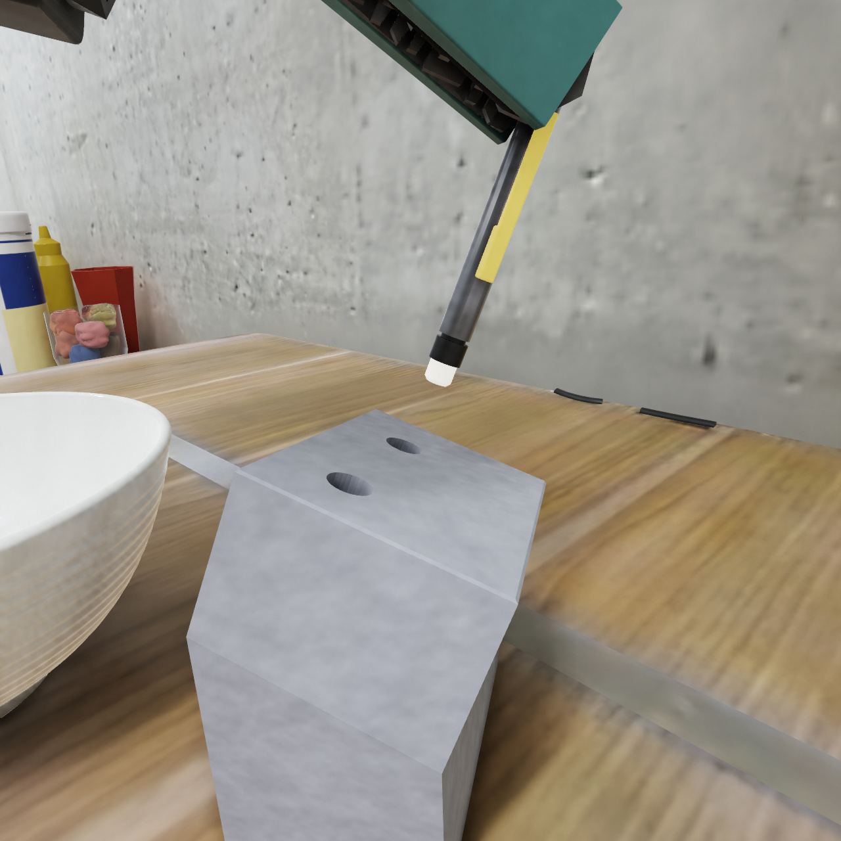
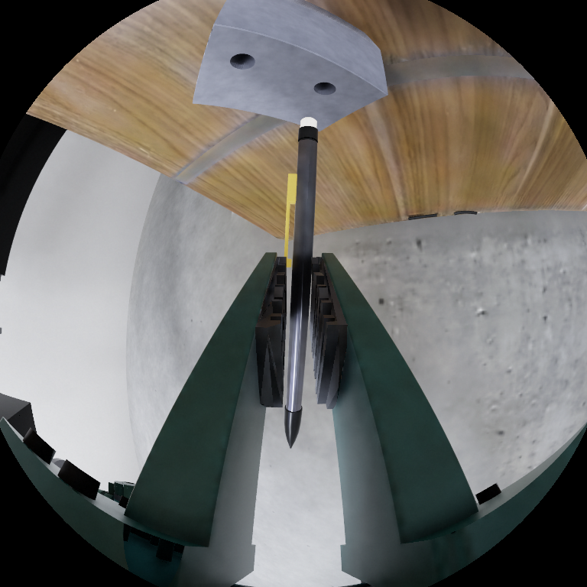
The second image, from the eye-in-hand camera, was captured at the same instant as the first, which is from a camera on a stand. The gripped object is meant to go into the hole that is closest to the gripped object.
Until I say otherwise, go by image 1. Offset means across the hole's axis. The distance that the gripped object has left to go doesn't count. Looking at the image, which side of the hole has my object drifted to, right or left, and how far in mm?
Right, 2 mm

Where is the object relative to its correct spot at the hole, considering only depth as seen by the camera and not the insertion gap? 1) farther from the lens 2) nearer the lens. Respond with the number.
2

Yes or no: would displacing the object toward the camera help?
No
